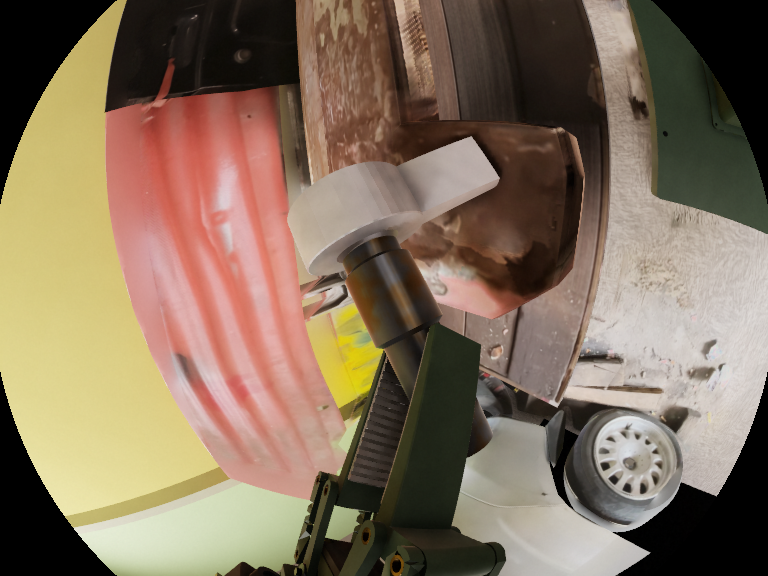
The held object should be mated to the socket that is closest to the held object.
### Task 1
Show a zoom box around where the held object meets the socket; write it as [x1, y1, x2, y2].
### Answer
[300, 170, 510, 380]
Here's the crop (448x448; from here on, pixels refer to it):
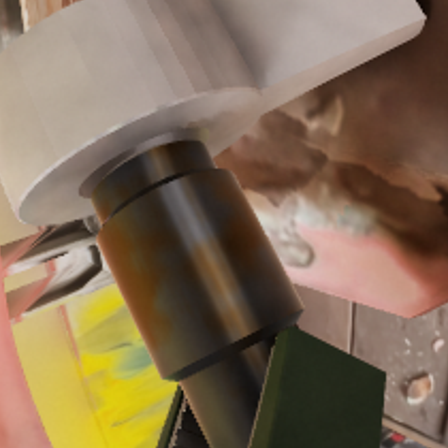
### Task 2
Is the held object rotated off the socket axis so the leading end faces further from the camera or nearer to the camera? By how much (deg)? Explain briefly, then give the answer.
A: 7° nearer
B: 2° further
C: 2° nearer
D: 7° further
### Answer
If it were straight, the held object would be seen about 76° from end-on
It's seen about 69° from end-on
Its back end leans 76 - 69 = 7° nearer to the camera, so its leading end points further from the camera
So: D
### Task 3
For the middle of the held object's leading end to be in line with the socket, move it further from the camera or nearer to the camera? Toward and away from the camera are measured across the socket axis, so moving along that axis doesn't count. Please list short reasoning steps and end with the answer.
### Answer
Leading end at (145, 169), socket at (144, 164)
Gap along the axis ≈ 2.8 mm
Pushed straight in, it lands at (140, 158)
Its miss has a component of 7.2 px nearer to the camera
Scale that way ≈ 1.09 px/mm
Offset = 7.2 / 1.09 = 6.6 mm
So: further
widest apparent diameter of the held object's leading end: 119 px
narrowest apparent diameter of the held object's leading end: 43 px
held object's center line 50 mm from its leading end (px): (246, 369)
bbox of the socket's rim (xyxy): [78, 127, 209, 198]
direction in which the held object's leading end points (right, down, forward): [-0.44, -0.88, 0.21]
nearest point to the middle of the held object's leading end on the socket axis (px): (149, 174)
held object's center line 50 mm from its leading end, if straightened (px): (242, 369)
